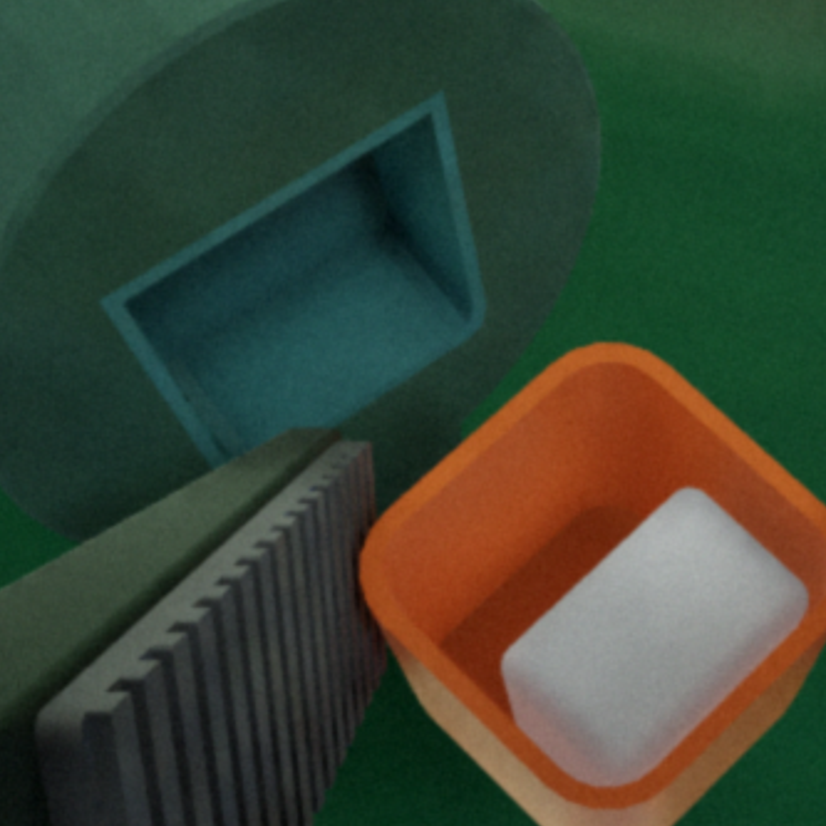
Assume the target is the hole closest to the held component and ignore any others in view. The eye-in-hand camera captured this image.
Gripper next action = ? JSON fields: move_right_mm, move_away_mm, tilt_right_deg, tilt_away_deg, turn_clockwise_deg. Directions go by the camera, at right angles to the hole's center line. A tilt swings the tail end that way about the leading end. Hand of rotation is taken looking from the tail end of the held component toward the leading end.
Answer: {"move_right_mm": -0.2, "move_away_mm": 3.3, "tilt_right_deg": -7, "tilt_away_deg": -5, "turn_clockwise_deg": 0}
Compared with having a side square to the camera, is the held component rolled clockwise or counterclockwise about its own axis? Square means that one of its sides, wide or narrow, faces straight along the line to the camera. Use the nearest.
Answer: clockwise
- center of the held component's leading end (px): [487, 513]
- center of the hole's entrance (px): [324, 314]
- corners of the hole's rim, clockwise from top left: [122, 302], [431, 112], [477, 323], [237, 480]
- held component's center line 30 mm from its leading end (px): [712, 727]
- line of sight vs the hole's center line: 54°
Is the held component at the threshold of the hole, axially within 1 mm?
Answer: no
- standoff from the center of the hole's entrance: 30.5 mm
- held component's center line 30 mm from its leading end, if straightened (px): [679, 751]
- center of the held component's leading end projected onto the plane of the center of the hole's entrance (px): [313, 297]
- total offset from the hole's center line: 3.3 mm
